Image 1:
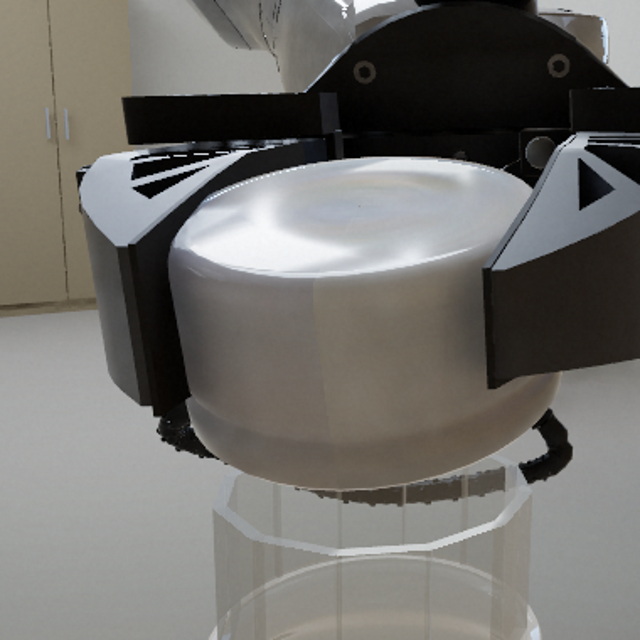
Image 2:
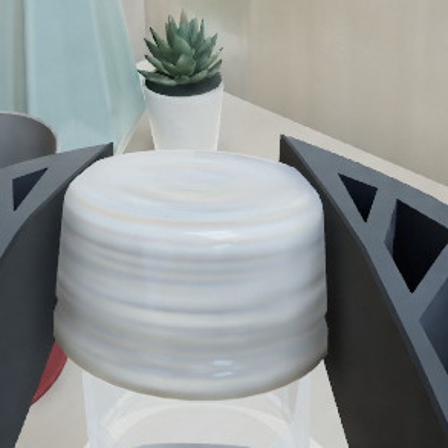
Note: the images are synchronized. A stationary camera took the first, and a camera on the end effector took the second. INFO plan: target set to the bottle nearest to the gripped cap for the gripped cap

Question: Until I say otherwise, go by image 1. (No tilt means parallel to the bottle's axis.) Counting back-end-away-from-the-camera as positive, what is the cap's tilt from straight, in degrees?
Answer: -15 degrees
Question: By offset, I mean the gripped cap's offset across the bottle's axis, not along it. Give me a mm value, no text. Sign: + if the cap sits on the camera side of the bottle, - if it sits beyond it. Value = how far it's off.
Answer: -2
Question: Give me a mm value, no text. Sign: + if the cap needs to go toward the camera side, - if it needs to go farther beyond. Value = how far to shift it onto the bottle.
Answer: 2
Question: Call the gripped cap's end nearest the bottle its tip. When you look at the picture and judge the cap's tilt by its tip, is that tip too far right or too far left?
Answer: The tip is too far right.
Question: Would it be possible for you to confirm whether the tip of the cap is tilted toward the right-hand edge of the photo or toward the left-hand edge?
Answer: It is tilted toward the right-hand edge.
